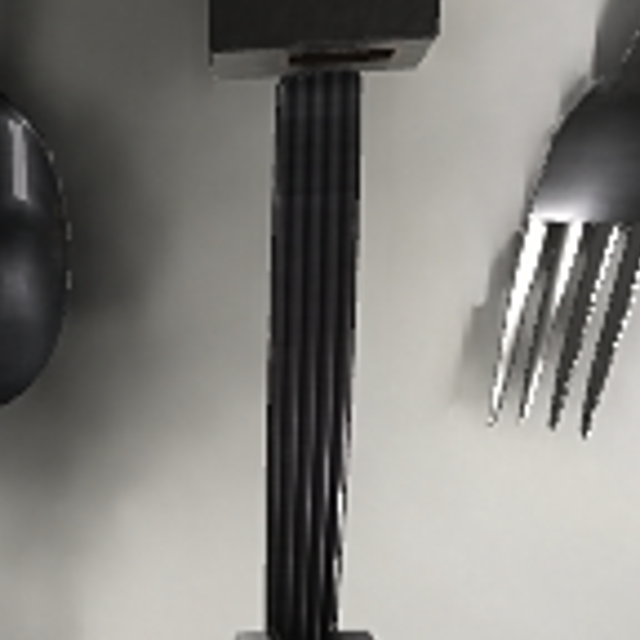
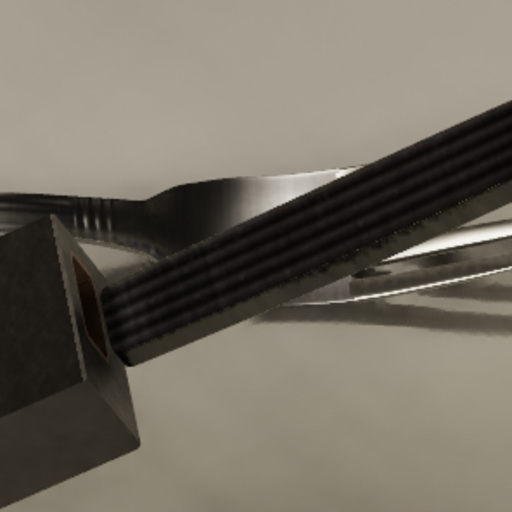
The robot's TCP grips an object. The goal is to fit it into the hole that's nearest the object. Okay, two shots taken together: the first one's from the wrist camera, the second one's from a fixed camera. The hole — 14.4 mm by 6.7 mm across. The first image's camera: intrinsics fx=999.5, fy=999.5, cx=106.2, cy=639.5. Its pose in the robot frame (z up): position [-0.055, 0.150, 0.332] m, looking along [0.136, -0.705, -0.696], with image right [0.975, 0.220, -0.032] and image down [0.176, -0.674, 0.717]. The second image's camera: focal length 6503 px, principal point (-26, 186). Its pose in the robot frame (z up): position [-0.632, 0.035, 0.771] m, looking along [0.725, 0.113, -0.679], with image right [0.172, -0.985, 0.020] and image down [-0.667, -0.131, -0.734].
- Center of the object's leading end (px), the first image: (319, 74)
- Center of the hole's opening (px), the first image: (340, 57)
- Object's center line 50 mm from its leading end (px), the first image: (306, 433)
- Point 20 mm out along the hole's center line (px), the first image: (334, 214)
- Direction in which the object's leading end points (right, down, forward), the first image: [-0.02, -0.96, -0.29]
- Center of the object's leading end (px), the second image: (111, 330)
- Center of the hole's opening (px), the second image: (90, 306)
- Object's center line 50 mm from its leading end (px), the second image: (452, 178)
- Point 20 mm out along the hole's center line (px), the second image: (225, 246)
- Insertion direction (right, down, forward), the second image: [-0.88, 0.40, 0.25]
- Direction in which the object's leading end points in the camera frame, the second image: [-0.88, 0.40, 0.26]
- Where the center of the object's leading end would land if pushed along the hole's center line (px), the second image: (102, 334)
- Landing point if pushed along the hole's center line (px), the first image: (319, 64)
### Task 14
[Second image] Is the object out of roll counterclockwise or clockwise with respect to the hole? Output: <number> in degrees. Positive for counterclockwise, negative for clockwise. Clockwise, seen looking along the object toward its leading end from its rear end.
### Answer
3
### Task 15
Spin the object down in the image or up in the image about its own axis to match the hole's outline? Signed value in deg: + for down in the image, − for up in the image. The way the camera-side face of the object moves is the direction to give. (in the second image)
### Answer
-3
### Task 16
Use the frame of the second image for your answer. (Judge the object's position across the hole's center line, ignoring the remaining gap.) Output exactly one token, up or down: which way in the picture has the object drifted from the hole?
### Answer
down
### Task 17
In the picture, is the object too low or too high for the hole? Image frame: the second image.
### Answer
It's too low in the picture.
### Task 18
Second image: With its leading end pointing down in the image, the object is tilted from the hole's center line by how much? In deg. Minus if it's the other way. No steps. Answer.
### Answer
0
